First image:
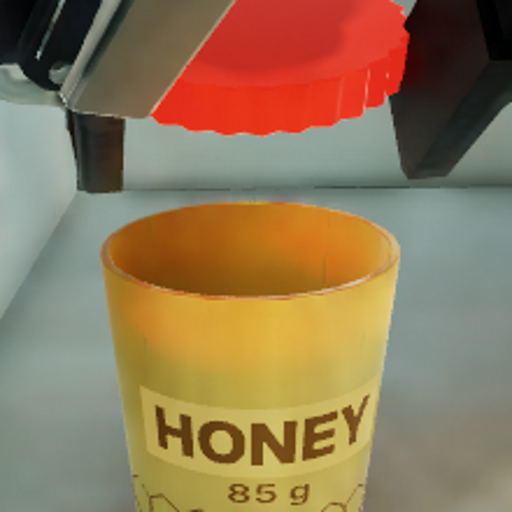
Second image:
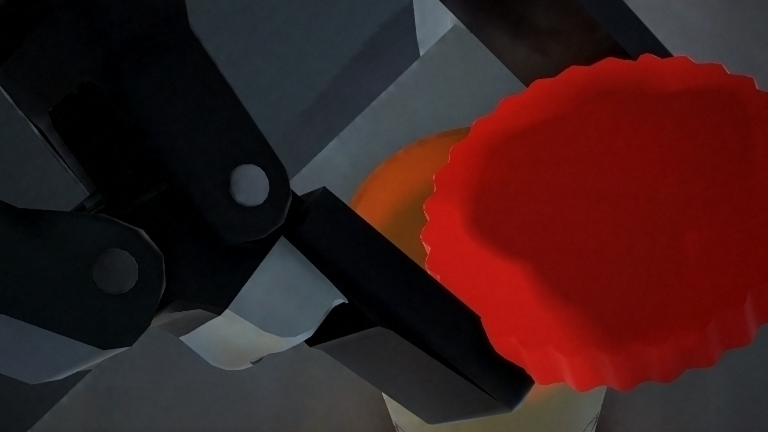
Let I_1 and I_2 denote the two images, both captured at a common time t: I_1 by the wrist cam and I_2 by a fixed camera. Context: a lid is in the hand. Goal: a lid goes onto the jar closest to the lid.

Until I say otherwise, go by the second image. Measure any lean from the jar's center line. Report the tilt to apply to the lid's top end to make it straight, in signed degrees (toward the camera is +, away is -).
+7°

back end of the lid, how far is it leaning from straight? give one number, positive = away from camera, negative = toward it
+7°

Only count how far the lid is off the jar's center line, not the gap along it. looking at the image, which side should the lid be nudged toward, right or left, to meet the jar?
left

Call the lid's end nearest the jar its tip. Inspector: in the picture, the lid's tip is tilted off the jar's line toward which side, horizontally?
Right

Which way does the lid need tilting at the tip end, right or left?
Left

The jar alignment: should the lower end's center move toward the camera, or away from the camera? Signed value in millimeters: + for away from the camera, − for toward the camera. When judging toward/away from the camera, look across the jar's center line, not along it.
13.1

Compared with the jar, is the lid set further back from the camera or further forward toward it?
Further forward

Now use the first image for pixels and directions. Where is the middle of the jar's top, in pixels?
(245, 244)

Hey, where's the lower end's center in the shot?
(246, 63)

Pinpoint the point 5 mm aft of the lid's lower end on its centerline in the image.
(248, 35)

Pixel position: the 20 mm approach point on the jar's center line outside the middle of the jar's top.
(245, 116)

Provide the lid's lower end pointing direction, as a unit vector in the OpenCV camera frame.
[0.08, 0.80, 0.59]

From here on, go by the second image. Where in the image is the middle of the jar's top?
(487, 243)

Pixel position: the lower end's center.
(622, 230)

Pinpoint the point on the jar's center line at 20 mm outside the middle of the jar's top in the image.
(483, 164)

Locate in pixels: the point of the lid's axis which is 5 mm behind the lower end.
(614, 205)

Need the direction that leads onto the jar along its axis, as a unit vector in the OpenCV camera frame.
[0.09, 0.56, 0.82]

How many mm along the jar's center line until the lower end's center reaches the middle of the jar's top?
23.7 mm

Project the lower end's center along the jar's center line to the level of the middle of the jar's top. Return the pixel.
(614, 322)

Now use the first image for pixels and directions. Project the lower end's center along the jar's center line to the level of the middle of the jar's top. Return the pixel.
(246, 200)
